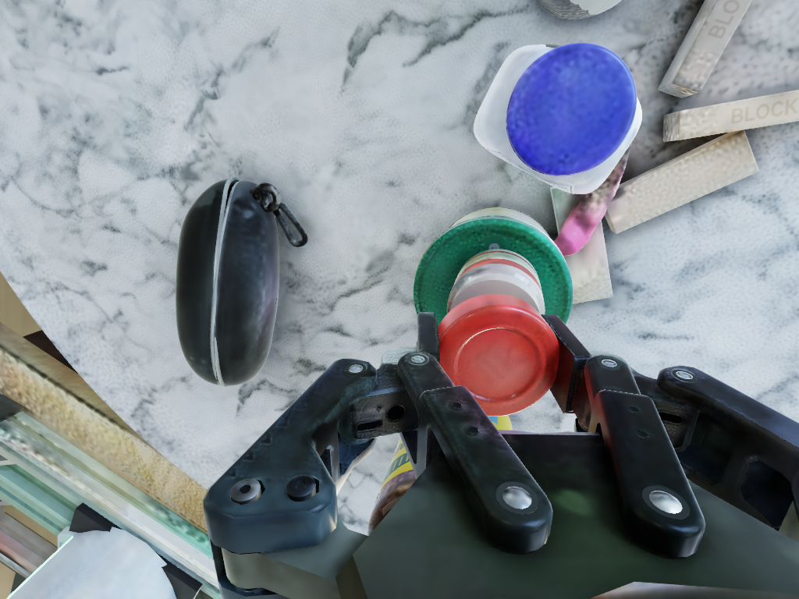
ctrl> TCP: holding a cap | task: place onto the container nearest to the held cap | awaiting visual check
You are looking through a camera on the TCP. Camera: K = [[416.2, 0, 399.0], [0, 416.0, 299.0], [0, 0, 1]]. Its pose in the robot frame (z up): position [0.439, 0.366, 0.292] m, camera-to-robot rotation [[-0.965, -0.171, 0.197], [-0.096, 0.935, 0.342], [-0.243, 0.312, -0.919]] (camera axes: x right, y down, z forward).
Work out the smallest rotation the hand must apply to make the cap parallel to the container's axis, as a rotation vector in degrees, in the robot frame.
[1, 12, 0]

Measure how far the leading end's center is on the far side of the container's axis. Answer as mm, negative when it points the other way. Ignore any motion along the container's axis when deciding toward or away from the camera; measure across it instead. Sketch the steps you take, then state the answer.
Leading end at [490, 347], container at [493, 323]
Gap along the axis ≈ 25.8 mm
Pushed straight on, it lands at [493, 322]
Its miss has a component of 0.7 px toward the camera
Scale that way ≈ 2.14 px/mm
Offset = 0.7 / 2.14 = 0.3 mm
So: -0.3

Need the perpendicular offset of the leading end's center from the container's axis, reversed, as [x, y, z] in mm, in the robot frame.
[-0.1, 0.3, 0.0]

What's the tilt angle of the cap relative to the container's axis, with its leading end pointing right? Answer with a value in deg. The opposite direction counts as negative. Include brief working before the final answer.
Leading end at [490, 347]
10 mm back along its center line: [495, 360]
If it were straight, that would be at [489, 359]
The difference has a component of 6.1 px right
At about 2.89 px/mm, that's 6.1 / 2.89 = 2.1 mm
Its tail end leans asin(2.1 / 10) = 12° that way, so its leading end points left
So: -12

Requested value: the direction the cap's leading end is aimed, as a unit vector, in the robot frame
[0.21, -0.01, -0.98]

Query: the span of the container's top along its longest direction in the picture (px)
94 px

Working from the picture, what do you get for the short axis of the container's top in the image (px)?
84 px

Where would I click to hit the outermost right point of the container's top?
[541, 328]

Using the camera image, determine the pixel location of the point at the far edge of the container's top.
[489, 364]

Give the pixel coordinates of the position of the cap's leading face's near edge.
[496, 293]

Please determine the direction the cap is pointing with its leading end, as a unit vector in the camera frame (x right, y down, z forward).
[0.03, -0.35, 0.93]
